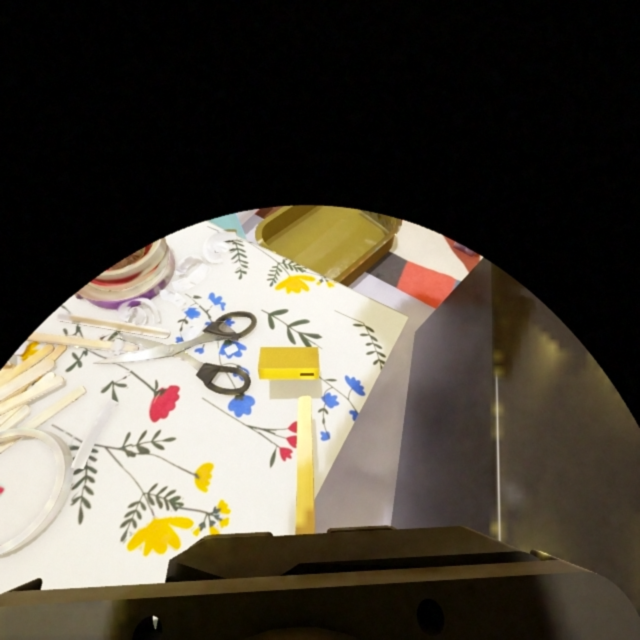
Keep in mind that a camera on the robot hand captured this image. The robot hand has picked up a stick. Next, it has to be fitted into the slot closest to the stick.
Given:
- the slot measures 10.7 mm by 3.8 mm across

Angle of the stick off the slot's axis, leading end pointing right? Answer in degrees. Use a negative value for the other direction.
0

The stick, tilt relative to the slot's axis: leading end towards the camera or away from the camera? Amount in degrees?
away, 8°

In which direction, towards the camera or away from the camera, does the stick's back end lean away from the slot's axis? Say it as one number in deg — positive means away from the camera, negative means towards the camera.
-8

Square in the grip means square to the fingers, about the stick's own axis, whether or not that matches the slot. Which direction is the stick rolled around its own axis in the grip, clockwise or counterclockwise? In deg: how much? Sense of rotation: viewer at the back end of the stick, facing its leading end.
Hard to tell from this view: probably between 1° clockwise and 31° counterclockwise. I'd look again from closer, or from another side.

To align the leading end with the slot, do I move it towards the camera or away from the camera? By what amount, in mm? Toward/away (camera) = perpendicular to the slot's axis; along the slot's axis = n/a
towards, 2.7 mm

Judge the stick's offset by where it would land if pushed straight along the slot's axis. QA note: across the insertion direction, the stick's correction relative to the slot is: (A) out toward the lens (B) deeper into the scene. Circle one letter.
A

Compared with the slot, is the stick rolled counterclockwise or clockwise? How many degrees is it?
Unclear from this view: probably between 4° counterclockwise and 36° counterclockwise. I'd look again from closer, or from another side.

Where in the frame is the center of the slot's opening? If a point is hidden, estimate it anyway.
(307, 374)

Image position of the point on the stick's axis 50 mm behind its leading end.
(305, 466)

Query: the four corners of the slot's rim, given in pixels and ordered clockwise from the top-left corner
(300, 372), (314, 372), (314, 375), (300, 376)

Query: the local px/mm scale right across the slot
1.3

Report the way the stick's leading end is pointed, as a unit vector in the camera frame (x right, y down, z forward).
[-0.05, -0.56, 0.83]

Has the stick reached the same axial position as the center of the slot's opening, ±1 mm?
no

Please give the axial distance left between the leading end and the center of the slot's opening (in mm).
17.8 mm

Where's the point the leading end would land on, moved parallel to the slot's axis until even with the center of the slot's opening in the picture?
(304, 376)
